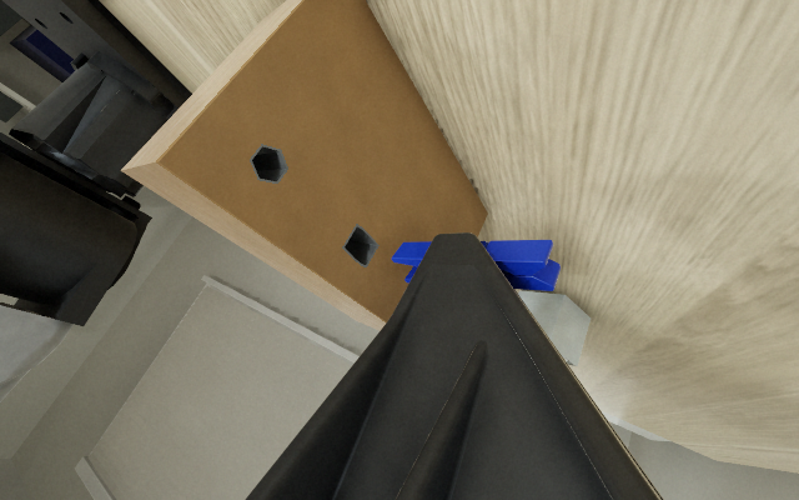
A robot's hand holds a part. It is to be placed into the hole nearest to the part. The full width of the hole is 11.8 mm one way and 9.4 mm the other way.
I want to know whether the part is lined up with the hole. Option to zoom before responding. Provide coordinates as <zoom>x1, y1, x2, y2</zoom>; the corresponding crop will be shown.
<zoom>280, 150, 550, 420</zoom>
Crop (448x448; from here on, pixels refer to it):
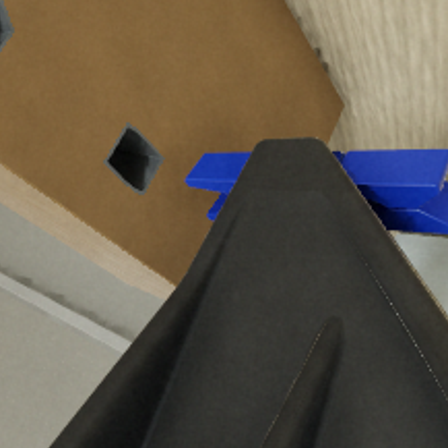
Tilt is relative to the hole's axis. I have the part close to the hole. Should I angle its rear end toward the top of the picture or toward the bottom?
Bottom
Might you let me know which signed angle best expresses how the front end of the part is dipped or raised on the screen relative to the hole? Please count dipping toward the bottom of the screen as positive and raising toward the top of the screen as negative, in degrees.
+8°
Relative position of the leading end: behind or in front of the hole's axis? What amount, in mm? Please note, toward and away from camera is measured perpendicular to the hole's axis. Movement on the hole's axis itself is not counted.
behind, 3.5 mm
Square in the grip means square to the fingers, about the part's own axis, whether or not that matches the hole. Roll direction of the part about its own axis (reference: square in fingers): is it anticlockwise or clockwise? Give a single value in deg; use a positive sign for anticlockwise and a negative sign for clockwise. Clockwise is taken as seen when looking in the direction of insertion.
-17
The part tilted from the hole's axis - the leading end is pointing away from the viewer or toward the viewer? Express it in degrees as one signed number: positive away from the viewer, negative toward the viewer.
0
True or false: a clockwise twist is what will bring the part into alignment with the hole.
False
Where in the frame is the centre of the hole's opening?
(135, 160)
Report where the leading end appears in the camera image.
(206, 186)
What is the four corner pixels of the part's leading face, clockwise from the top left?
(203, 152), (227, 193), (208, 221), (182, 179)
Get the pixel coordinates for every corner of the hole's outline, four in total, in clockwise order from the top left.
(129, 125), (162, 156), (141, 193), (106, 164)
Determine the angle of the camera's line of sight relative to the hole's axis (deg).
41°
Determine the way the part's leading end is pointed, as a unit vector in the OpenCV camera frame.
[-0.75, 0.01, 0.67]
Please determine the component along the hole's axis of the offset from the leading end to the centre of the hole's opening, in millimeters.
17.8 mm
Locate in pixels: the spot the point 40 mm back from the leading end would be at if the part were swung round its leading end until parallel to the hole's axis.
(412, 230)
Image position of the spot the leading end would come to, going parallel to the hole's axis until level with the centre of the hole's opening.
(145, 174)
